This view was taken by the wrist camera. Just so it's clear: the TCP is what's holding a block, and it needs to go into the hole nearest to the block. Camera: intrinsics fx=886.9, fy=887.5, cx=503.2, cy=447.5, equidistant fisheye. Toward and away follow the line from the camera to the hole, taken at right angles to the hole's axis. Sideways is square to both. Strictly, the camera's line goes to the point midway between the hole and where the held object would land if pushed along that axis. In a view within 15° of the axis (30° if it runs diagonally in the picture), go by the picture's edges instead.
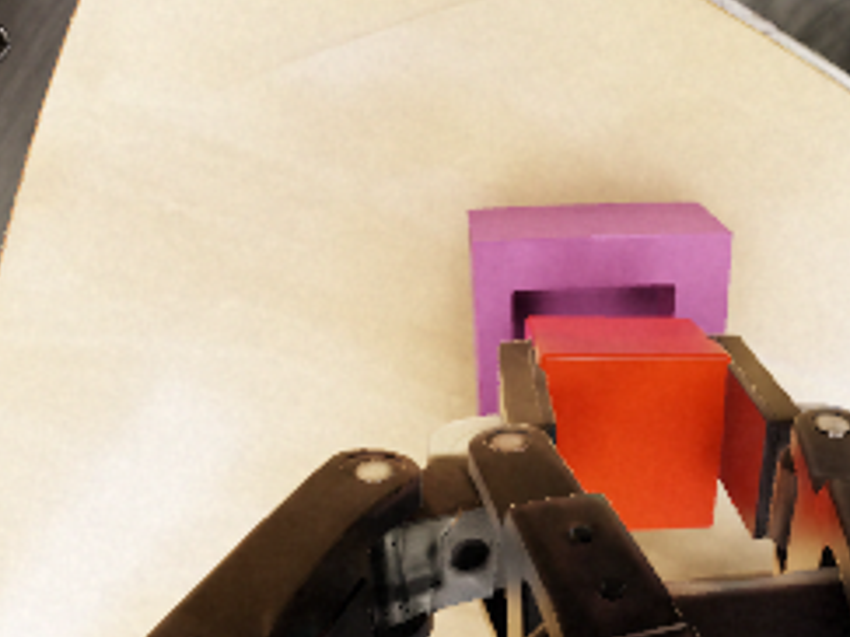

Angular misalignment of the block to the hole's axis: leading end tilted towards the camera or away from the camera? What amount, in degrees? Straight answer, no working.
away, 8 deg

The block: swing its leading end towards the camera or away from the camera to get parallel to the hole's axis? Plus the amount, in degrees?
towards, 8 deg

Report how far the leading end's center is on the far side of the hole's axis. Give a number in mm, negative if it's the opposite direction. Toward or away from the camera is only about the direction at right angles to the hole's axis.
+2

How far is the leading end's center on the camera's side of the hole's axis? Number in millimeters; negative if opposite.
-2

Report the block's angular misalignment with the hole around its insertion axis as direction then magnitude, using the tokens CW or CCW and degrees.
CW 3

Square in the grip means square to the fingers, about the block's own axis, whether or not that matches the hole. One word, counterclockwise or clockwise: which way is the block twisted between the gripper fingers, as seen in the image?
clockwise

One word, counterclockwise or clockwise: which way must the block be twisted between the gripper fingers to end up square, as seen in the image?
counterclockwise

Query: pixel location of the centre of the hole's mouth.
[593, 363]

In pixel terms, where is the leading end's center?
[605, 396]

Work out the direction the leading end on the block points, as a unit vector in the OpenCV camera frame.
[-0.07, -0.38, 0.92]

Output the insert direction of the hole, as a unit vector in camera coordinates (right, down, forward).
[-0.08, -0.50, 0.86]

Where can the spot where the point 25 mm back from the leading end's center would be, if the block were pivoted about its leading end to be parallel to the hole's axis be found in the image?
[631, 461]
